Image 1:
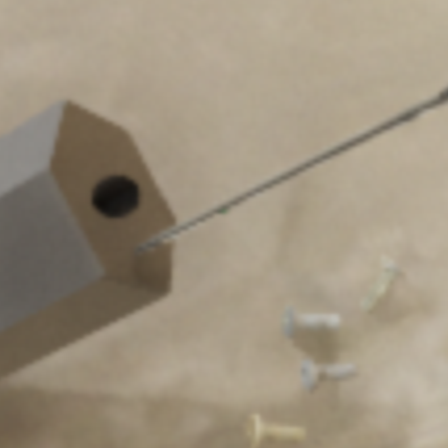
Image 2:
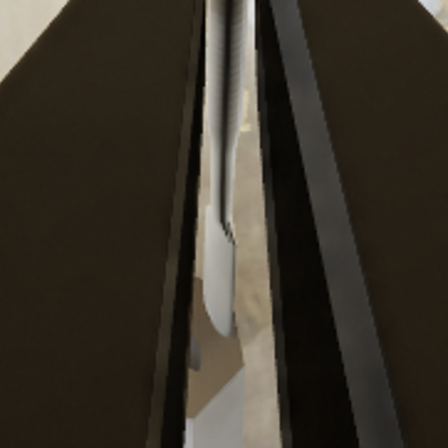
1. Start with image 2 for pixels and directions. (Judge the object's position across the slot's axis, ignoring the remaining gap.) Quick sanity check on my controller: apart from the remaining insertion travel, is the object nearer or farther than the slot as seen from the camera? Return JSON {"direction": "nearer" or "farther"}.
{"direction": "farther"}

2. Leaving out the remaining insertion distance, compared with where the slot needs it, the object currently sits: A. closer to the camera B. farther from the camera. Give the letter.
B

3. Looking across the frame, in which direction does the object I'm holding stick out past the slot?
To the right.

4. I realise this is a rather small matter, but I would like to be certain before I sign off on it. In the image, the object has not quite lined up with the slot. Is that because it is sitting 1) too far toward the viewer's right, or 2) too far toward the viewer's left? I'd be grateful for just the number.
1
